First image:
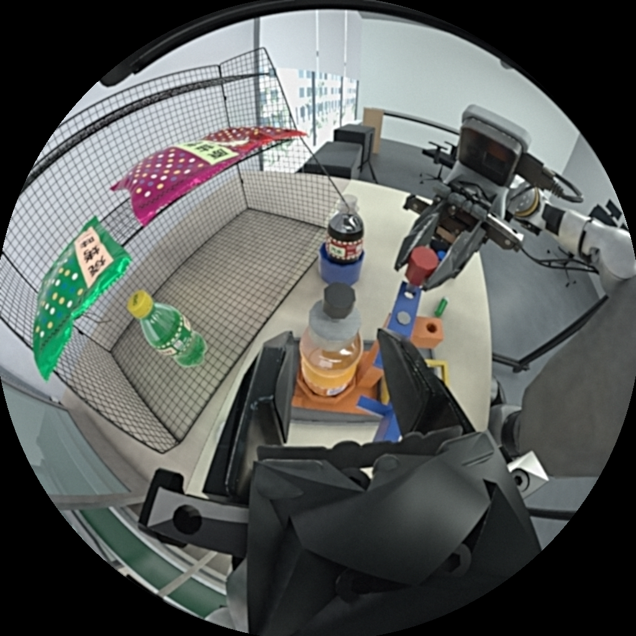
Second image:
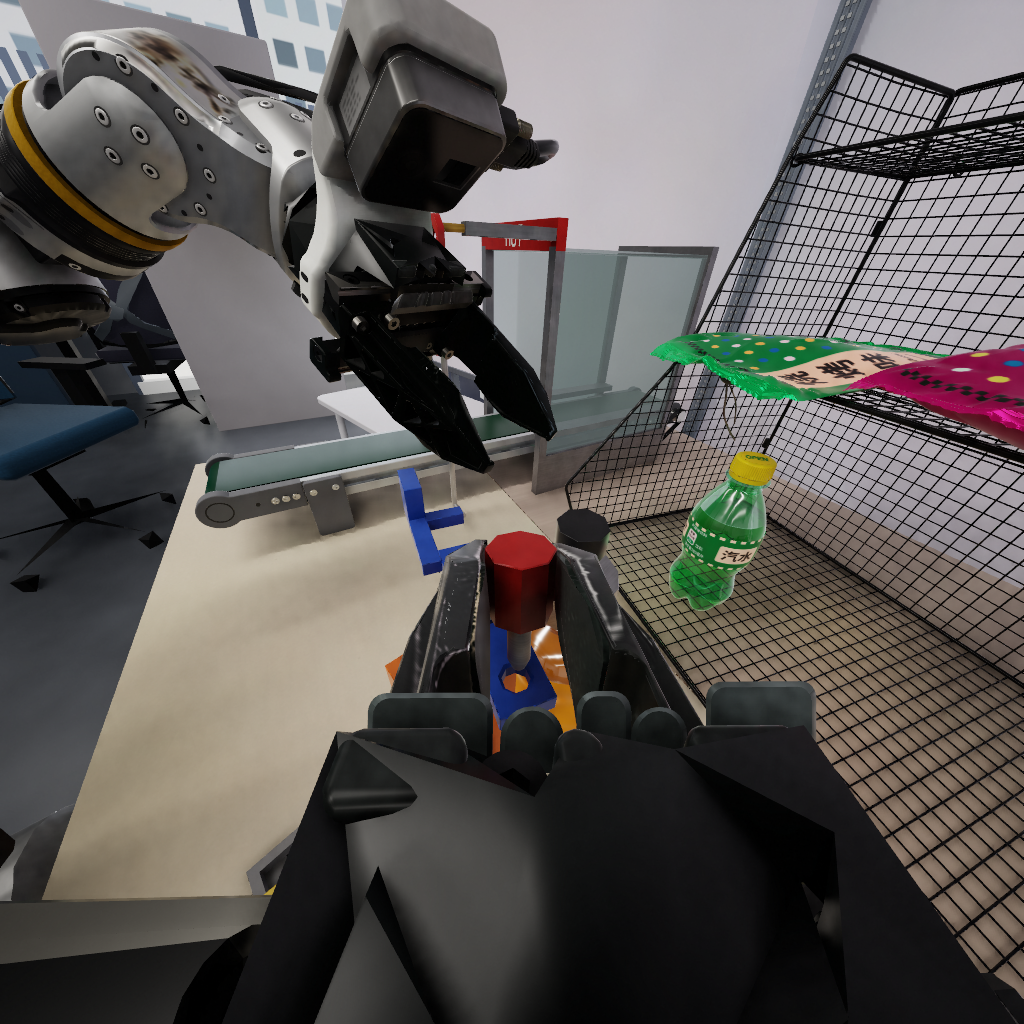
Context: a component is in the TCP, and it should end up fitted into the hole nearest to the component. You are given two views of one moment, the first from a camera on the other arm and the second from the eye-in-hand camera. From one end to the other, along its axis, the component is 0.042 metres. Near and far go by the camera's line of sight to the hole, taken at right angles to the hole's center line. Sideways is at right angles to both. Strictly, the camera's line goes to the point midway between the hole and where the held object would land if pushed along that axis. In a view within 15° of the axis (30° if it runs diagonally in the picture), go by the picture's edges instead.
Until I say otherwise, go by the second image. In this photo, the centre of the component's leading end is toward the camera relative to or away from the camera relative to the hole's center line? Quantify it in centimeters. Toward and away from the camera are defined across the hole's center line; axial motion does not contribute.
away, 0.2 cm

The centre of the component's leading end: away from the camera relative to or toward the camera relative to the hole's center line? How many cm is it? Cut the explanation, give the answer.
away, 0.2 cm

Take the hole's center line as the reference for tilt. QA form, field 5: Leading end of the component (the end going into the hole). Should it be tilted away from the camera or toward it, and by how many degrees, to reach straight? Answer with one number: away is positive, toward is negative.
9.1°

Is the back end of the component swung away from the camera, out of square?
Yes

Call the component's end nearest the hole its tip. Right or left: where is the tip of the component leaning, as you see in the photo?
right

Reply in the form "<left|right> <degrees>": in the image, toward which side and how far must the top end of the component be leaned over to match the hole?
right 2.1
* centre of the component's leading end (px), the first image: (409, 291)
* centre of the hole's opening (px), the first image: (410, 292)
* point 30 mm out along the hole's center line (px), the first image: (423, 266)
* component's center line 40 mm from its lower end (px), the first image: (424, 259)
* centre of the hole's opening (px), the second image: (516, 676)
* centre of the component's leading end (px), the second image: (518, 665)
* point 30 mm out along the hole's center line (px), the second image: (520, 612)
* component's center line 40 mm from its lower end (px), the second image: (520, 554)
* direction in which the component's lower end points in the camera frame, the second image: [-0.01, 0.90, 0.44]
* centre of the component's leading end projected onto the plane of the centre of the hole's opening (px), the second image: (518, 670)
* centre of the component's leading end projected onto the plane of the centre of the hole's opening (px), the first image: (408, 293)
